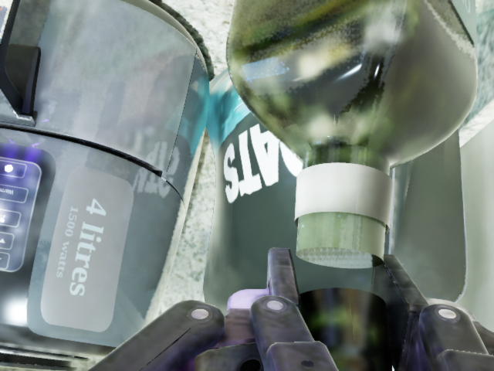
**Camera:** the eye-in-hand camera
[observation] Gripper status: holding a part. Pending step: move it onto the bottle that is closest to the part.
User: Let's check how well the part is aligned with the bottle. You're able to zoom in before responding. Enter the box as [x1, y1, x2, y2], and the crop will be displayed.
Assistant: [220, 181, 410, 371]
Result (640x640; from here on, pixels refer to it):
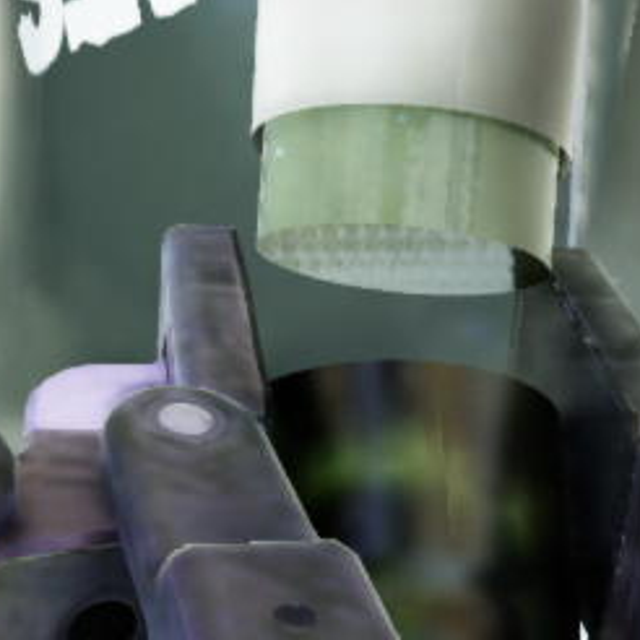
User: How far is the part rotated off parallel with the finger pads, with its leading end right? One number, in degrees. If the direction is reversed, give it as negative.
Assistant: 0
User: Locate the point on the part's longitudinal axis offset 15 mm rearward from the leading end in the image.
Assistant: (399, 593)
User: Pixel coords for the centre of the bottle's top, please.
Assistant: (400, 261)
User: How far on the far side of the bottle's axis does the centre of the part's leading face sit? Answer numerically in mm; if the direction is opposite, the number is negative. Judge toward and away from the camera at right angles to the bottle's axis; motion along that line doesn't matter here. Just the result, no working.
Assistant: 2.2
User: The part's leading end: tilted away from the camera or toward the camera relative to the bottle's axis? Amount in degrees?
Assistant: Away, 14°
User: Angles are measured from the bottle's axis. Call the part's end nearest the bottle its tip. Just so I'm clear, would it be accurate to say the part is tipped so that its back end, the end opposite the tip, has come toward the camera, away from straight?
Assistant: Yes
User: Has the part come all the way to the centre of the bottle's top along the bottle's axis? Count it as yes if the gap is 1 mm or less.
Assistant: No
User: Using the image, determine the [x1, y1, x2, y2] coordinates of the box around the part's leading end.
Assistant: [223, 360, 560, 486]
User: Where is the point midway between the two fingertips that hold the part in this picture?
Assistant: (369, 318)
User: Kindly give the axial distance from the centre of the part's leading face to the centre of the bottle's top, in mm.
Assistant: 15.2 mm
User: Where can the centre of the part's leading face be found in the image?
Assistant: (389, 428)
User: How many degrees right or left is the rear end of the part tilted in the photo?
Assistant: 7° right.
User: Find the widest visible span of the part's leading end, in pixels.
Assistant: 337 px
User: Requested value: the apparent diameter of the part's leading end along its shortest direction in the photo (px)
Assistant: 126 px
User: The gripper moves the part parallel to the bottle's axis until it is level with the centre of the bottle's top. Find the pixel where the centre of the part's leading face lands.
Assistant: (400, 266)
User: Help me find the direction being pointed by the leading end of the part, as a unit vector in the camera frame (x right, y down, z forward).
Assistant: [0.05, -0.81, 0.58]
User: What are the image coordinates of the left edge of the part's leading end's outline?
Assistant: (223, 428)
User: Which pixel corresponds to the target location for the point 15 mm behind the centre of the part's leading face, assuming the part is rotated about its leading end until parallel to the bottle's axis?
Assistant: (377, 599)
